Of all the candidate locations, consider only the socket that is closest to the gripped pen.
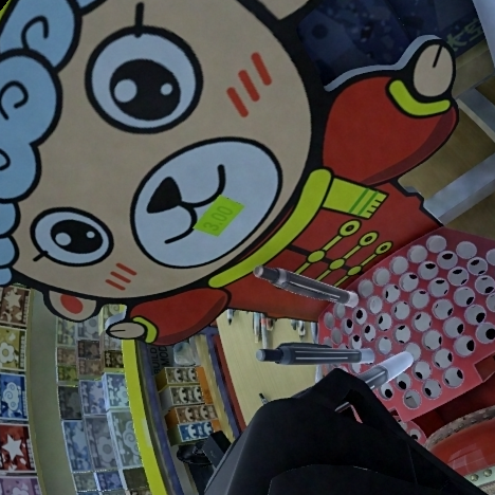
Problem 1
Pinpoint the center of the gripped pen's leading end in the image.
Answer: (411, 355)
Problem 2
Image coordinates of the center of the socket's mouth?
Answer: (411, 352)
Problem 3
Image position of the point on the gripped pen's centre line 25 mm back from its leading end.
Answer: (399, 362)
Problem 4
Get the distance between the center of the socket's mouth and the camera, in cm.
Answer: 21.2 cm
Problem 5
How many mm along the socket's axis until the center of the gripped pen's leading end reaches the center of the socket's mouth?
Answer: 2.6 mm
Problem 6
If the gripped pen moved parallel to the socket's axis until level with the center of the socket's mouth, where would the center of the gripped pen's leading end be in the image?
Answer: (412, 355)
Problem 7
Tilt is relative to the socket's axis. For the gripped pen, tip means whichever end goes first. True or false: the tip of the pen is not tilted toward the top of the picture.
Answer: False
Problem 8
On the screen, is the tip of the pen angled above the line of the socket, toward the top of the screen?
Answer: Yes
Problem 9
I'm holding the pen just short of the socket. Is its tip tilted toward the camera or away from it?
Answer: Away from the camera.
